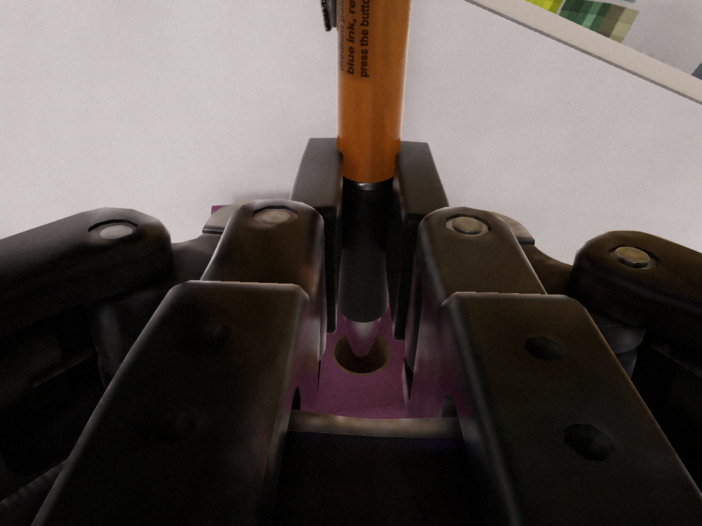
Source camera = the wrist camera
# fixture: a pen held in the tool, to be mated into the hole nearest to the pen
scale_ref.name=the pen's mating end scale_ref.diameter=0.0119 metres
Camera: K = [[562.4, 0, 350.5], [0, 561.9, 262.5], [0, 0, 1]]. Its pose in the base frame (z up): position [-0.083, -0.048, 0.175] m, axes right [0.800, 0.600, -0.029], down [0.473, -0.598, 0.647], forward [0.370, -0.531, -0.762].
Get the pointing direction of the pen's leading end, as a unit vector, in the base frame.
[0.59, -0.81, -0.01]

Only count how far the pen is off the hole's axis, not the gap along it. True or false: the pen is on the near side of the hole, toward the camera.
True

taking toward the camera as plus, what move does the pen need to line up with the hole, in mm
-3.8 mm

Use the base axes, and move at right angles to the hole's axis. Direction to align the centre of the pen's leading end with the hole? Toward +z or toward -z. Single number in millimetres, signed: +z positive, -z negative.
-3.8

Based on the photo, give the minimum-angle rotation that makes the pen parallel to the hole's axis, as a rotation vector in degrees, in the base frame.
[0, 0, 0]

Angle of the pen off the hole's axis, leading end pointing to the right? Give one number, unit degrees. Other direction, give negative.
0

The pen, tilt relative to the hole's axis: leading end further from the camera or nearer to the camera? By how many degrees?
0°

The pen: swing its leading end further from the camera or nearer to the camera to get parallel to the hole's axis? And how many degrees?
0°
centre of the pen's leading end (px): (360, 352)
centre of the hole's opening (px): (361, 351)
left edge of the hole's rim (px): (334, 350)
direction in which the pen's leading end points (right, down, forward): [-0.01, 0.76, 0.65]
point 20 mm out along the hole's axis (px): (363, 296)
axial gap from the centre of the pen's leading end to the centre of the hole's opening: 4.3 mm
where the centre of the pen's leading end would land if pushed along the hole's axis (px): (360, 363)
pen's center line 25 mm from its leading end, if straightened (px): (363, 278)
